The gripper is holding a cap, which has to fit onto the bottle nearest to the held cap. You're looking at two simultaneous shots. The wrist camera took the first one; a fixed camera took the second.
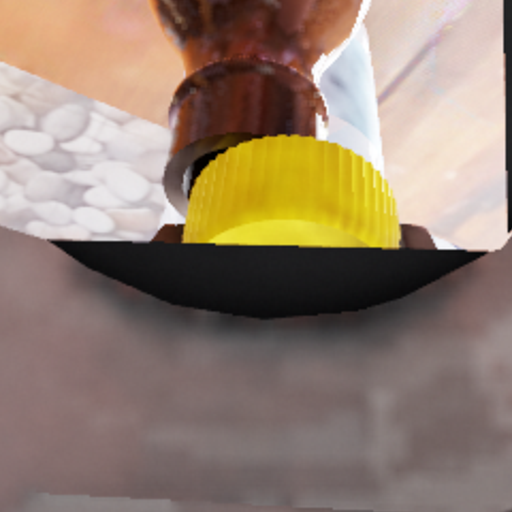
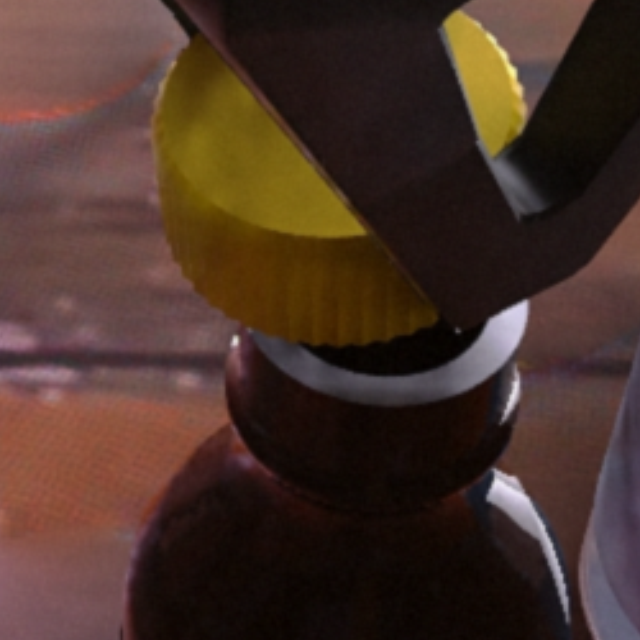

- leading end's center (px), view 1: x=292, y=213
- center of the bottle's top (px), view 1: x=243, y=188
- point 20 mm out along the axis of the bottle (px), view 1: x=234, y=312
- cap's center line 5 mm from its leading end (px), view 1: x=291, y=240
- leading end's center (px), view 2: x=336, y=204
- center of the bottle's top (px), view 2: x=380, y=291
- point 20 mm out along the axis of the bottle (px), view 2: x=399, y=135
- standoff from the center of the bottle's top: 4.4 mm
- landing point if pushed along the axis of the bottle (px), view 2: x=333, y=236
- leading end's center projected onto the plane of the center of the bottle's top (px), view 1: x=292, y=189

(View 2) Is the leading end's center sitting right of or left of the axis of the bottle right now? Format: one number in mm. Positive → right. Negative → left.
-4.6

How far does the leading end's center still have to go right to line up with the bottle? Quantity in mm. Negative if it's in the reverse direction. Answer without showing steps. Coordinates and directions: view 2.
4.6

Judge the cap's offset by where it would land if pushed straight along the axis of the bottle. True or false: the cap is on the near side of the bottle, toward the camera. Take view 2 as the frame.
False

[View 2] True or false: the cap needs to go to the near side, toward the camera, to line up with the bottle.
True

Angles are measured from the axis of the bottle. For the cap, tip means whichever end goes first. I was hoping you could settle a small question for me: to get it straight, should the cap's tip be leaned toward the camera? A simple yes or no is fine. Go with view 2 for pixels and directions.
Yes

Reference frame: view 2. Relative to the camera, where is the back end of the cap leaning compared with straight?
Toward the camera

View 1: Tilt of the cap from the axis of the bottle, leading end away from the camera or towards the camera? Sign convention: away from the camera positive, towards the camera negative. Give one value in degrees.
6

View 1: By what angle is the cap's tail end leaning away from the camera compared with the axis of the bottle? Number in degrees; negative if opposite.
-6
